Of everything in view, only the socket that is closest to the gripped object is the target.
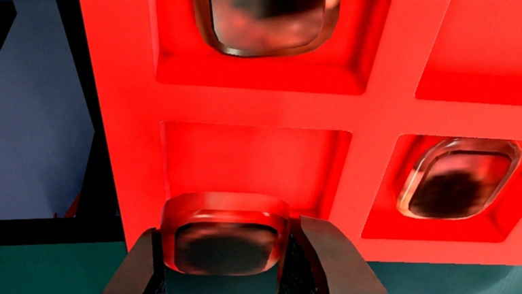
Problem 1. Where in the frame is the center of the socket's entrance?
(251, 187)
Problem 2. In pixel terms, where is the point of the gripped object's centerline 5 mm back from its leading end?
(223, 237)
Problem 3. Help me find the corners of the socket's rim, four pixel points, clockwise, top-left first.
(159, 121), (359, 130), (322, 238), (163, 233)
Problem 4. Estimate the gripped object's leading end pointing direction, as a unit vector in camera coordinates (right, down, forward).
[-0.03, -0.83, 0.55]
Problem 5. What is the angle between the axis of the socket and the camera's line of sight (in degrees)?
52°
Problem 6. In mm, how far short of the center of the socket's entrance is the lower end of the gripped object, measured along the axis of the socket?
16.0 mm
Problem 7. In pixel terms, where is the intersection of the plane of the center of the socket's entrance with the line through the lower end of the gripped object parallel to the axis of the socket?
(224, 173)
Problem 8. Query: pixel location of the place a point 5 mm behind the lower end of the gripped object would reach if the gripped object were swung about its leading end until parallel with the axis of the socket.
(223, 235)
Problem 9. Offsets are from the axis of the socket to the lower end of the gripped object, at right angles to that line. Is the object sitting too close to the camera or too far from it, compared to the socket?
Too close
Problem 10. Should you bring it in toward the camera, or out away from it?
Out away from it
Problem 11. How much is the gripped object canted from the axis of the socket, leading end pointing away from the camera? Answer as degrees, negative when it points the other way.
-9
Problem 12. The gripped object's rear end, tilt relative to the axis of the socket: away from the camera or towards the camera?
away
